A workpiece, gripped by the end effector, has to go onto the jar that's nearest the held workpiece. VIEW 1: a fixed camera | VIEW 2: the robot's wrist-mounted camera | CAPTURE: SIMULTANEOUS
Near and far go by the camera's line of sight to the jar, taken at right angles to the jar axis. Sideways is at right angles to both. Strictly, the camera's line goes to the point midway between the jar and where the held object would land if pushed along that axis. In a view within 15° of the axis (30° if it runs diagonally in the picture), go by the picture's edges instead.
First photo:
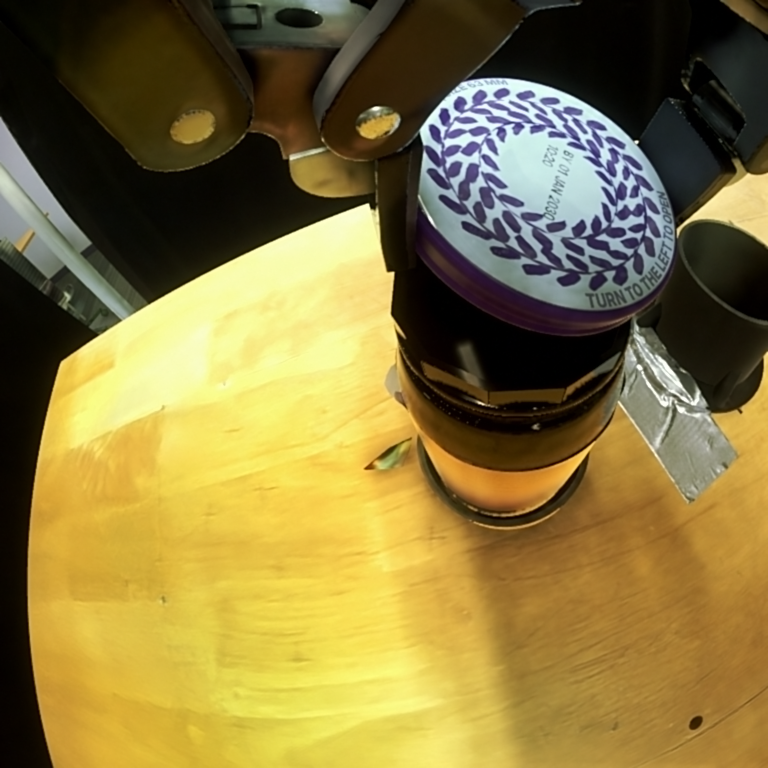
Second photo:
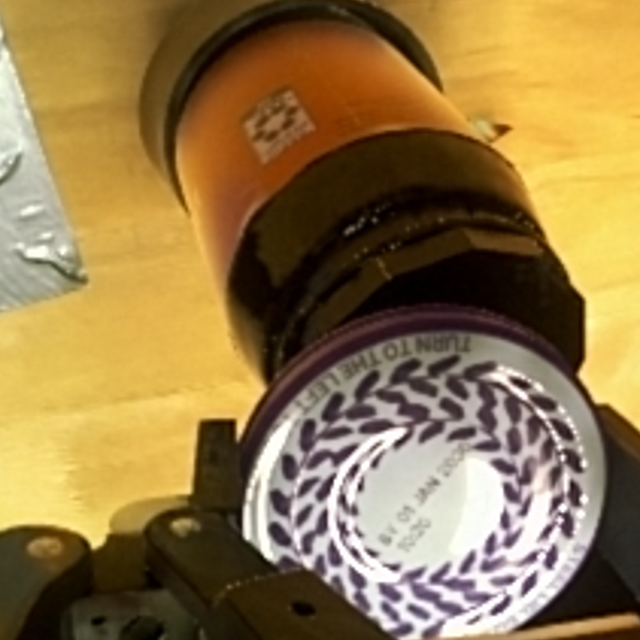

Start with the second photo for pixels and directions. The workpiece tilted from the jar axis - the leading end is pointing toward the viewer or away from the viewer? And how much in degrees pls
25 deg away
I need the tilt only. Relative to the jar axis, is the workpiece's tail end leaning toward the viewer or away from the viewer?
toward
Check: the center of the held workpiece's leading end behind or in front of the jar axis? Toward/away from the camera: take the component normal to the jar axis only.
behind
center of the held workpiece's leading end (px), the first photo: (539, 194)
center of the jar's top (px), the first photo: (512, 278)
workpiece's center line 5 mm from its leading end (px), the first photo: (547, 181)
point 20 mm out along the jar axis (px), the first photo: (511, 210)
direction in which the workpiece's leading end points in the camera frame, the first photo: [0.00, 0.15, 0.99]
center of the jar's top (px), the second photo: (450, 384)
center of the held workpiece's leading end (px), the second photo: (420, 486)
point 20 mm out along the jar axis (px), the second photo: (493, 458)
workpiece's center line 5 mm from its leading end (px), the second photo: (426, 498)
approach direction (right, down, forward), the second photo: [-0.20, -0.44, 0.87]
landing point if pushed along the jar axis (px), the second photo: (391, 426)
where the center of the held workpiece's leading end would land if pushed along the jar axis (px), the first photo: (538, 246)
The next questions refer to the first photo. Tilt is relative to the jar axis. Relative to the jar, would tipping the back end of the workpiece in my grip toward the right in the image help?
No
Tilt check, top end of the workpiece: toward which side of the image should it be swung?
Left
